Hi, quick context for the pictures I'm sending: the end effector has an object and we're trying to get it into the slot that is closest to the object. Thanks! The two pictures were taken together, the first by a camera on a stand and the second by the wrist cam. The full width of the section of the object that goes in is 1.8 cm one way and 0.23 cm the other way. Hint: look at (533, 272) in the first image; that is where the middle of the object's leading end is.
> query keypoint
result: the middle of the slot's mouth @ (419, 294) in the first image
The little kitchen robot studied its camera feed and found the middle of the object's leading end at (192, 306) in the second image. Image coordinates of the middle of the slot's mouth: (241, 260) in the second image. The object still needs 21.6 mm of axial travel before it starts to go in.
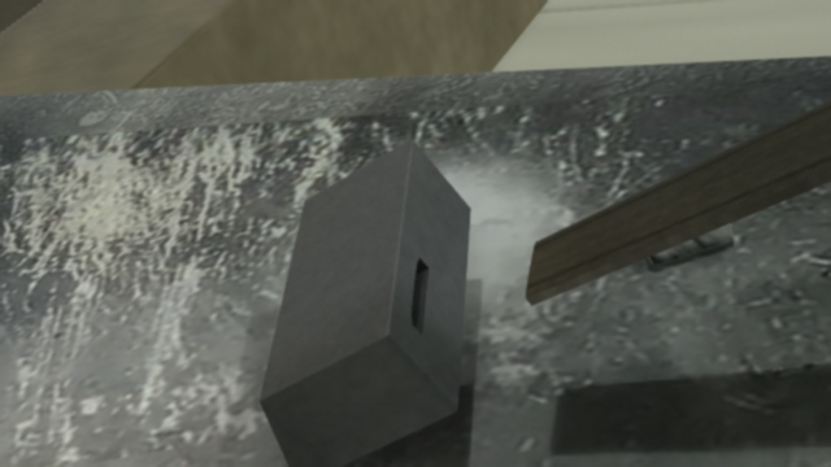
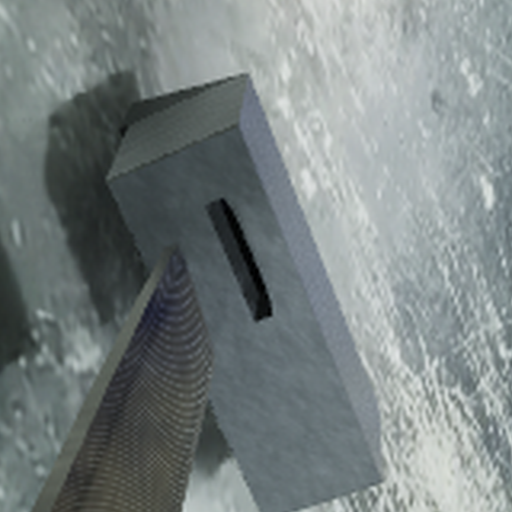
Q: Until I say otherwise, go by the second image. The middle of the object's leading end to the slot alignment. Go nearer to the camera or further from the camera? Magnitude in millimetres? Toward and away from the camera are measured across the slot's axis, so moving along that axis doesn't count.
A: Further, 0.7 mm

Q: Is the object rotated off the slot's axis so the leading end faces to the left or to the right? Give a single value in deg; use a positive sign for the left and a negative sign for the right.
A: -2

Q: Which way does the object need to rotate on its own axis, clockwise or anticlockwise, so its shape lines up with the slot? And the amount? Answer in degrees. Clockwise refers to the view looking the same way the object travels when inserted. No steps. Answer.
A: Anticlockwise, 6 degrees

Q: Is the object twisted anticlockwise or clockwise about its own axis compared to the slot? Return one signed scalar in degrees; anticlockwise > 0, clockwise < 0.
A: -6

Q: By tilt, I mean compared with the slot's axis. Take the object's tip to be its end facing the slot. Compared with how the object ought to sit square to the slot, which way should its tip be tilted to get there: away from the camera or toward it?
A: Toward it

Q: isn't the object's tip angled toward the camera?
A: no
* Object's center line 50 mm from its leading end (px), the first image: (796, 151)
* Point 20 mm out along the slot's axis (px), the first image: (511, 246)
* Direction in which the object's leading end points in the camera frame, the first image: [-0.81, 0.40, 0.44]
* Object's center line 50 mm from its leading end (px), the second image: (139, 467)
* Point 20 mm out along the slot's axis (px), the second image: (233, 313)
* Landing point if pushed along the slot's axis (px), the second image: (204, 249)
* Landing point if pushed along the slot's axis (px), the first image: (432, 323)
